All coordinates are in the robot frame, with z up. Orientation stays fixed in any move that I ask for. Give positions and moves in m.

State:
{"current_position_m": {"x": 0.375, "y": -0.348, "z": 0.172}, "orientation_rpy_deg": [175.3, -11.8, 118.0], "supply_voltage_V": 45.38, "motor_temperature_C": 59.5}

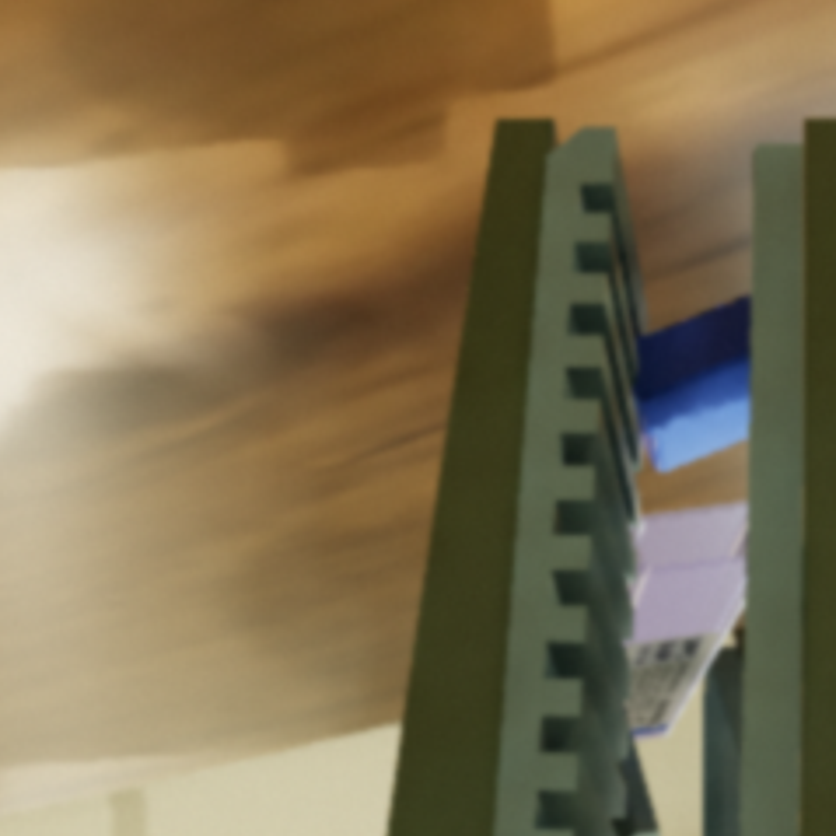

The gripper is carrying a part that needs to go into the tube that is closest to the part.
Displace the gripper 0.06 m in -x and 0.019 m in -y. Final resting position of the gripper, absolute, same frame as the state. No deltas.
{"x": 0.315, "y": -0.367, "z": 0.172}
